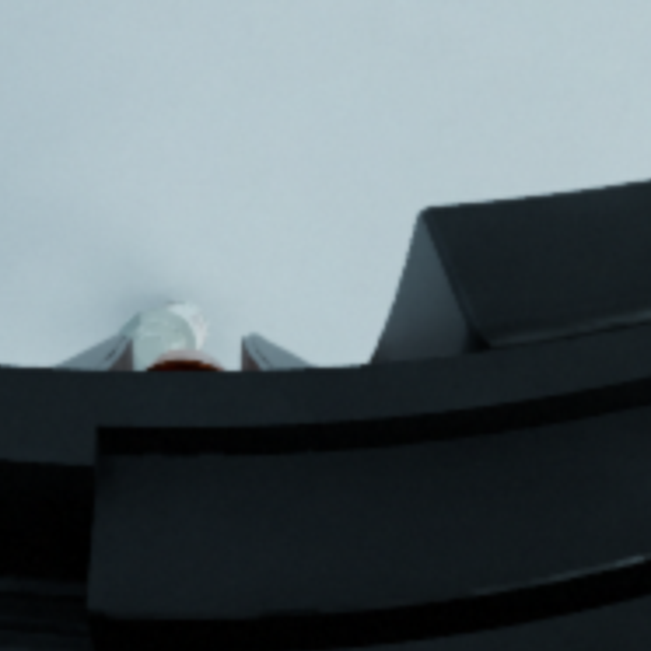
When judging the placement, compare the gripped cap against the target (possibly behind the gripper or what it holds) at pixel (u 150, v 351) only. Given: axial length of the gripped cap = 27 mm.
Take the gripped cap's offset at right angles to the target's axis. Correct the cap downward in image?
No

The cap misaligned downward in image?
Yes

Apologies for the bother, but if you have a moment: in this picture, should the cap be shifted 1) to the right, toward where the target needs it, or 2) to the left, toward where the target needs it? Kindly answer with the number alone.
2

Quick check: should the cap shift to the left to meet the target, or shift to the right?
It should shift to the left.
